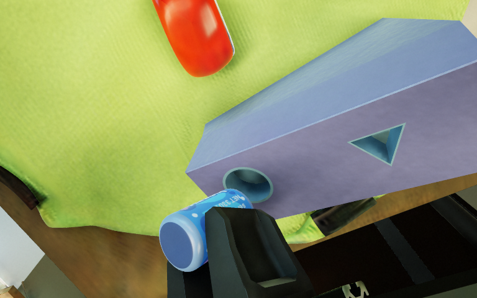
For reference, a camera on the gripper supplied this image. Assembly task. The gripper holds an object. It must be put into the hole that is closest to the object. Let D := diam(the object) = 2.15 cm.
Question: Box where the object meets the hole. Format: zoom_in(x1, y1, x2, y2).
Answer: zoom_in(110, 68, 340, 298)
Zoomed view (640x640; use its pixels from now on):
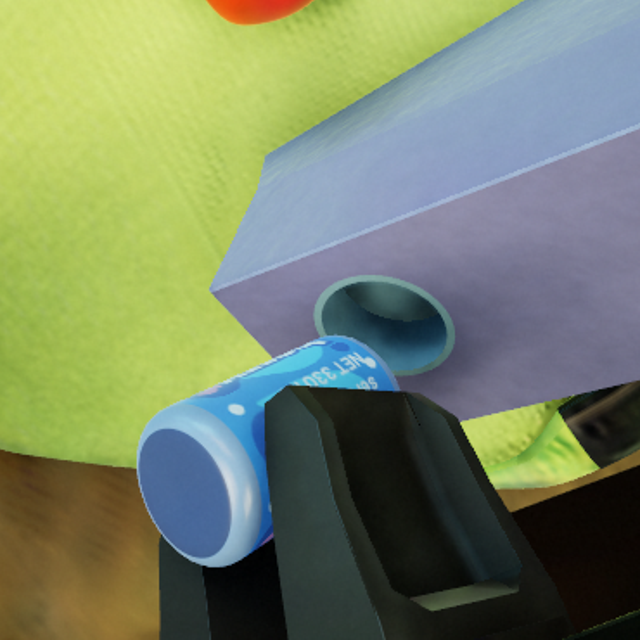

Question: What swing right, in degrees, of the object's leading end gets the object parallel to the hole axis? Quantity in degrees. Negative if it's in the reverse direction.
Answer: -29

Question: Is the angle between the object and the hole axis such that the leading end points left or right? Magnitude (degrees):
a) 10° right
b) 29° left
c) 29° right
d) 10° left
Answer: c

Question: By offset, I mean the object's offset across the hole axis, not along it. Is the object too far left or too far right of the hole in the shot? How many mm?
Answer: Left, 1.5 mm

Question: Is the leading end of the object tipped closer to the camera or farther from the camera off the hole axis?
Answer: farther

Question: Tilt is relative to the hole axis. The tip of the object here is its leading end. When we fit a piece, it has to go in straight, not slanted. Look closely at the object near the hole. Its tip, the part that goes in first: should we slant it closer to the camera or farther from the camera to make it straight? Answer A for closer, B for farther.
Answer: A
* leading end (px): (356, 395)
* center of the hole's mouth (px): (383, 328)
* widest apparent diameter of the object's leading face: 129 px
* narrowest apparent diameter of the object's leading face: 93 px
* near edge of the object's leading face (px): (379, 347)
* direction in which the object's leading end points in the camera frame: [0.59, -0.18, 0.79]
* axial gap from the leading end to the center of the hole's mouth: 1.60 cm
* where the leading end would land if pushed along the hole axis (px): (376, 323)
